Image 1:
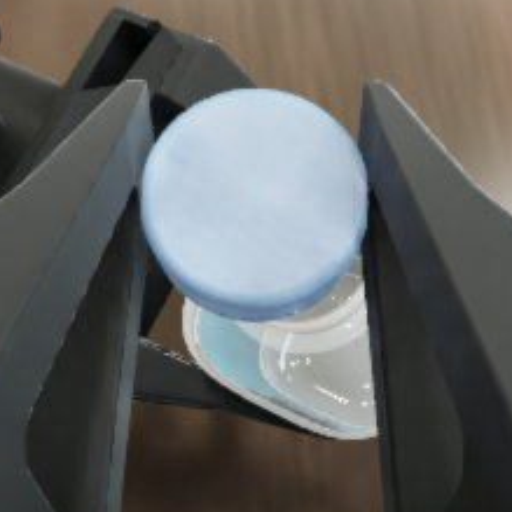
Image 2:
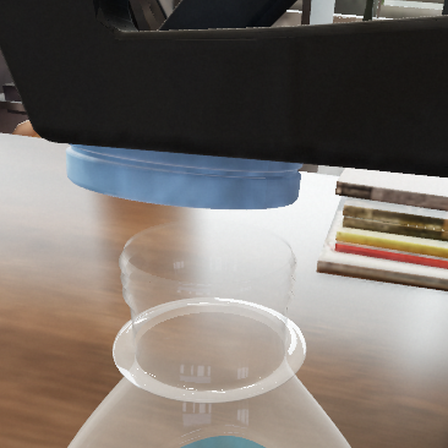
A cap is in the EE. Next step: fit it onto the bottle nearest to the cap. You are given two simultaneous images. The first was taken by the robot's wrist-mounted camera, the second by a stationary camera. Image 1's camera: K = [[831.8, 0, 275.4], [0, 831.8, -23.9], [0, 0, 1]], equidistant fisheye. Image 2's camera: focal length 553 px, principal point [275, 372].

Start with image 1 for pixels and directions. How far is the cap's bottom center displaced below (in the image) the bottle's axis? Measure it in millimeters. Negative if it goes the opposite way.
-2

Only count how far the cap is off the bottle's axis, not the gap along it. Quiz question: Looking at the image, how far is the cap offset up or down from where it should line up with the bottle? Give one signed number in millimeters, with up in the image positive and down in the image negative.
+2 mm

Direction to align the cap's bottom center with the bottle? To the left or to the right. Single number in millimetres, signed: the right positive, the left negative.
4

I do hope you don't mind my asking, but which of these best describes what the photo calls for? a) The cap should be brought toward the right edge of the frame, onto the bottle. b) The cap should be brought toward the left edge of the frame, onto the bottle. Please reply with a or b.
a
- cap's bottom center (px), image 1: [255, 220]
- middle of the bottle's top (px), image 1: [293, 244]
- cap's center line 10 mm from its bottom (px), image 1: [255, 203]
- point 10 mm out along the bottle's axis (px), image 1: [284, 230]
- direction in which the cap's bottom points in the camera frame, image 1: [-0.01, 0.51, 0.86]
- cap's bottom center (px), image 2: [186, 187]
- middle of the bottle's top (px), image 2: [210, 251]
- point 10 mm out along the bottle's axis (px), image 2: [210, 184]
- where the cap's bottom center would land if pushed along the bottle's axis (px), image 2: [188, 259]
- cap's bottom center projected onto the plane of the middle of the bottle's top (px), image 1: [267, 235]

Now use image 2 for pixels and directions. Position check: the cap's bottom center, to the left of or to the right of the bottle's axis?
left

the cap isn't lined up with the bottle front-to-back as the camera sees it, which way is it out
forward, toward the camera
